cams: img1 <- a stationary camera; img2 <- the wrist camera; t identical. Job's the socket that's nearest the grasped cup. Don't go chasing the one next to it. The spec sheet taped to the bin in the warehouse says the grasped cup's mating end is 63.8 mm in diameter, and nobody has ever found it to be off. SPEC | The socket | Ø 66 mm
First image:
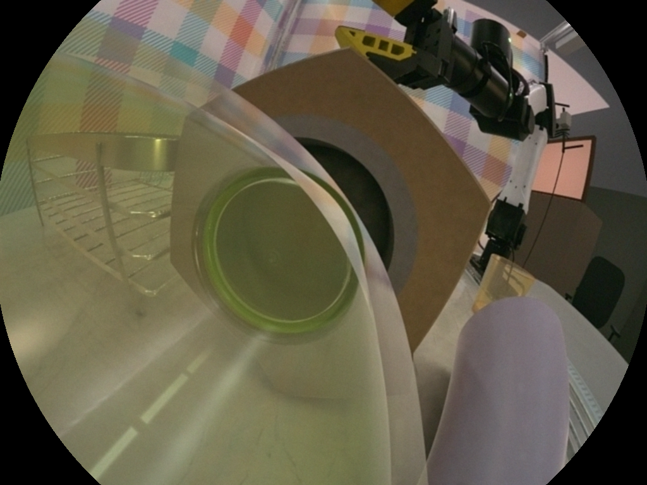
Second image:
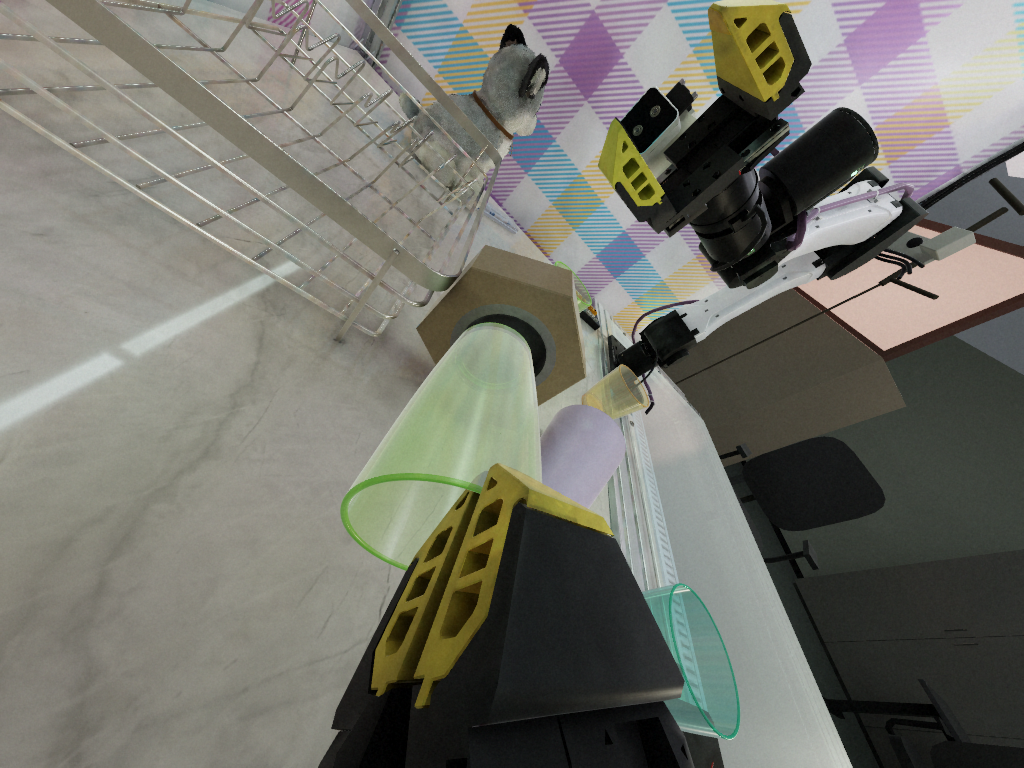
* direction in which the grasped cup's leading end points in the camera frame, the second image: [0.11, -0.61, 0.79]
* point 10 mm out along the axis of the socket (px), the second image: (500, 361)
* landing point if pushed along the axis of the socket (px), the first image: (278, 252)
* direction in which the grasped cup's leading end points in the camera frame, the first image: [0.21, -0.23, 0.95]
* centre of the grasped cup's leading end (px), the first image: (276, 254)
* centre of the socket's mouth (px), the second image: (502, 353)
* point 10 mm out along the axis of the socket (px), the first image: (279, 249)
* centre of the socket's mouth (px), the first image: (291, 239)
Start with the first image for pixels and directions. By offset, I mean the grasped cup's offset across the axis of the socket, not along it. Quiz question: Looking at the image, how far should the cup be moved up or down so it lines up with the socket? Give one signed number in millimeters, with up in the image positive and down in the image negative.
+5.1 mm
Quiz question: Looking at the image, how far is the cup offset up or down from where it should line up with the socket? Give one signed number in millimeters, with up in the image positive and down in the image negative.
-5.1 mm
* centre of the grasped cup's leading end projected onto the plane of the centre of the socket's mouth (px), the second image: (493, 355)
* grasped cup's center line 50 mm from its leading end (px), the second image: (481, 399)
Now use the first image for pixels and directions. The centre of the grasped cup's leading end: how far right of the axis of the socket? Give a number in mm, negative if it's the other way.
-4.9
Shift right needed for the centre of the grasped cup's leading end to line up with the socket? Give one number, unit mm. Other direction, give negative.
4.9
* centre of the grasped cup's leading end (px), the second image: (493, 356)
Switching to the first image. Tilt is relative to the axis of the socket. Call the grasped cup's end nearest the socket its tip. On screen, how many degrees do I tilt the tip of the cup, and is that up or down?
3.6°, up
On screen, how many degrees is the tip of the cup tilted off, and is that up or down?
3.6°, down
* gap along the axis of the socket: 1.8 mm
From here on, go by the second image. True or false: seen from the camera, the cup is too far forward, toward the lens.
False
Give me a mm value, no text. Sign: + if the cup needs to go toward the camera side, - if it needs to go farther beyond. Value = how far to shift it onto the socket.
3.9
